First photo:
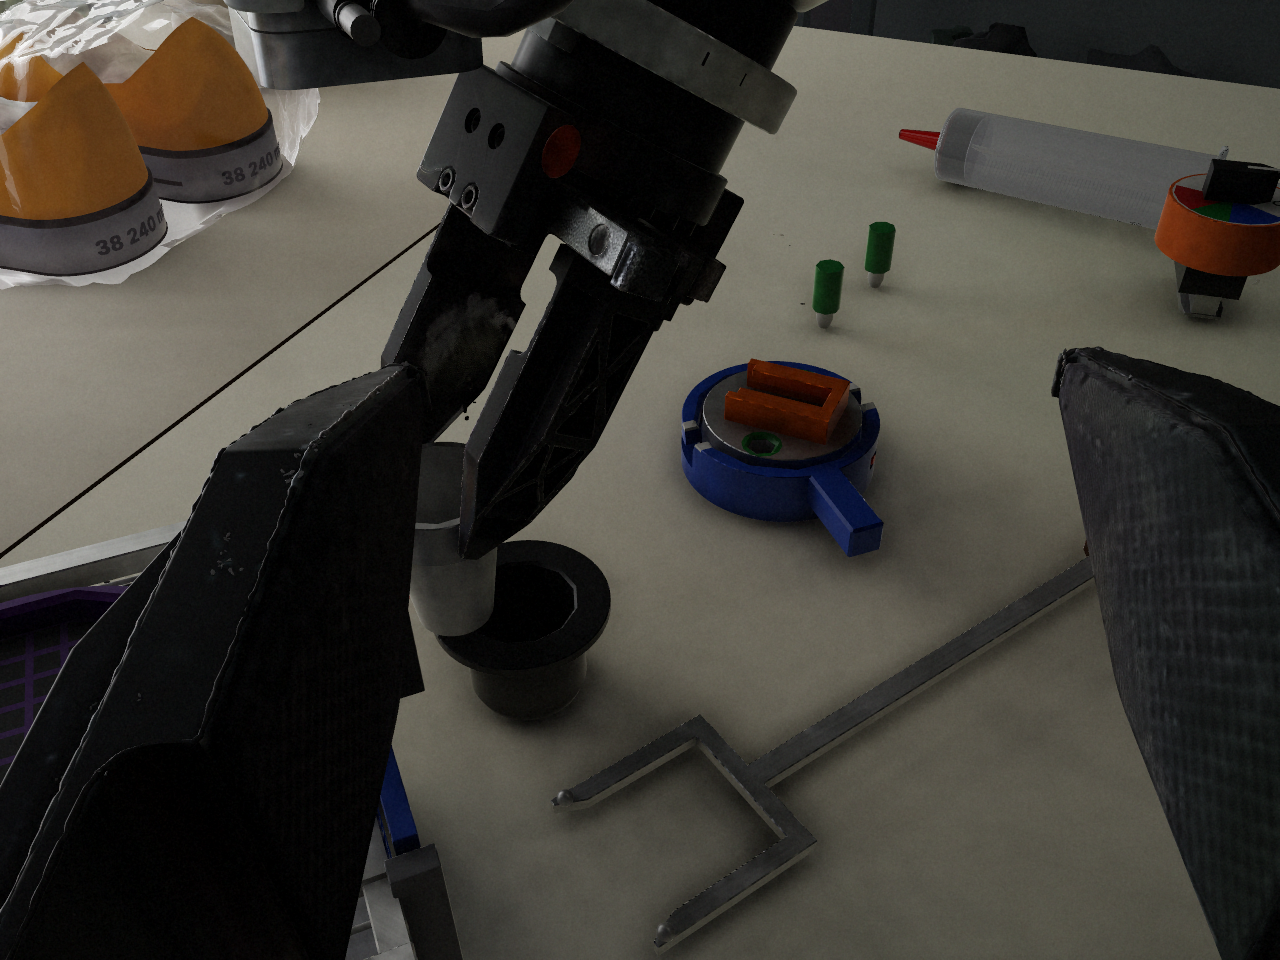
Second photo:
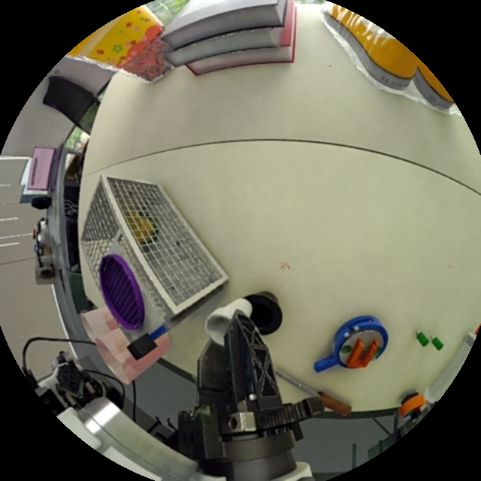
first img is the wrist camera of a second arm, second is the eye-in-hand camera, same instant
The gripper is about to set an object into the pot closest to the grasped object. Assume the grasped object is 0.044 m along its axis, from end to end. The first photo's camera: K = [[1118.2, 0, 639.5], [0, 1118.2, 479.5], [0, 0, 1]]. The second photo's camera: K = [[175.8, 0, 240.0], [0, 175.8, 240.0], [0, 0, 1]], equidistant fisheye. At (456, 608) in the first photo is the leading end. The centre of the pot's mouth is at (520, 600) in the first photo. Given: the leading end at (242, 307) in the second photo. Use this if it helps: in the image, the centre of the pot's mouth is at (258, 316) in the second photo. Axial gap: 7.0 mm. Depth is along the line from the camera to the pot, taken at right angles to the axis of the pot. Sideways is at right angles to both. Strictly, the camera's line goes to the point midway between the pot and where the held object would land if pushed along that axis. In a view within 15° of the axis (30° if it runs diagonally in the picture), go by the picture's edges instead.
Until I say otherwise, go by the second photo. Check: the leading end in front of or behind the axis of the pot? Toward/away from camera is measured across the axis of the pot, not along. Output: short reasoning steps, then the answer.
The second photo: leading end at (242, 307), pot at (258, 316)
The first photo: leading end at (456, 608), pot at (520, 600)
Let g be the gap along the axis, d the offset away from the second photo's camera, and s the offset to the right in the second photo
s ≈ -18.2 mm
In the second photo it looks -0.6 mm out along the axis: 0.56 g + 0.83 d + 0.07 s = -0.6
In the first photo it looks 0.0 mm out along the axis: 0.71 g - 0.59 d + 0.4 s = 0.0
Solving: g = 7.0 mm, d = -3.9 mm
=> in front
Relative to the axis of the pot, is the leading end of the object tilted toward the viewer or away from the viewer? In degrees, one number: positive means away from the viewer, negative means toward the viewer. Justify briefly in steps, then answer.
If it were straight, the object would be seen about 34° from end-on
It's seen about 35° from end-on
Its rear end leans 35 - 34 = 1° away from the viewer, so its leading end points toward the viewer
=> -1
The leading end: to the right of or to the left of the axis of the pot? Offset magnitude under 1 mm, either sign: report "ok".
left
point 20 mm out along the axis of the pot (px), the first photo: (514, 547)
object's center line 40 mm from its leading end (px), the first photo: (437, 495)
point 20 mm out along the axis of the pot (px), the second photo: (252, 326)
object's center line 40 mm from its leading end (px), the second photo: (224, 329)
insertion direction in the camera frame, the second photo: [0.35, -0.10, 0.93]
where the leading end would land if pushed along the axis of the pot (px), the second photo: (244, 304)
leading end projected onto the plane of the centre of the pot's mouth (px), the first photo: (459, 626)
